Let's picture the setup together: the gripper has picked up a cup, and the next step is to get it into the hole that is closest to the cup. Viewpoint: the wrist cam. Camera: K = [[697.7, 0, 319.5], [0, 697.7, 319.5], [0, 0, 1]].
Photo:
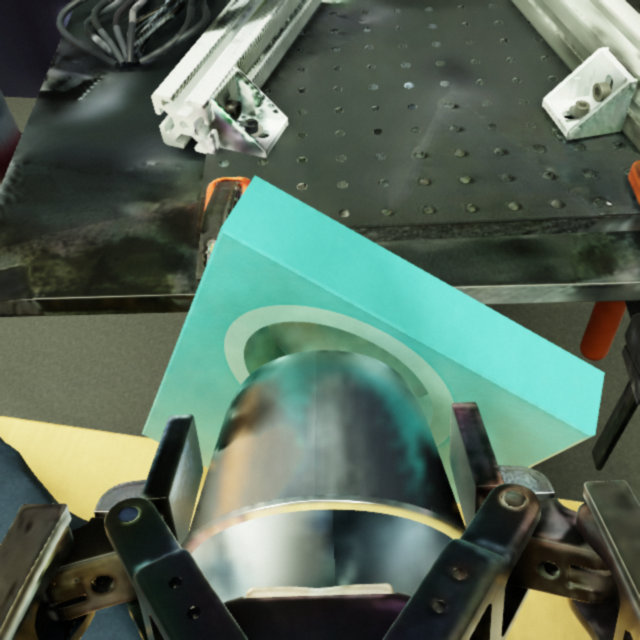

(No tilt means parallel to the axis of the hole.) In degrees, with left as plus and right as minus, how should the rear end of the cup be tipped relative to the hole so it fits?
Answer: +20°
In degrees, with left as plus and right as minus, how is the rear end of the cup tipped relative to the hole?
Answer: -20°
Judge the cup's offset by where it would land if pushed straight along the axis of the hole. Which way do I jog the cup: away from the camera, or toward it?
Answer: away
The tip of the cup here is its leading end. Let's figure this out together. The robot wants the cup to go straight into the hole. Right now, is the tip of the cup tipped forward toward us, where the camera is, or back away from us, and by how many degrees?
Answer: Back away from us, 10 degrees.
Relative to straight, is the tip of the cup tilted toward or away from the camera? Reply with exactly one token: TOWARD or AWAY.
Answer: AWAY
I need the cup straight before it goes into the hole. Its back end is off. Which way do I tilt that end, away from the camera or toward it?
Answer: Away from the camera.
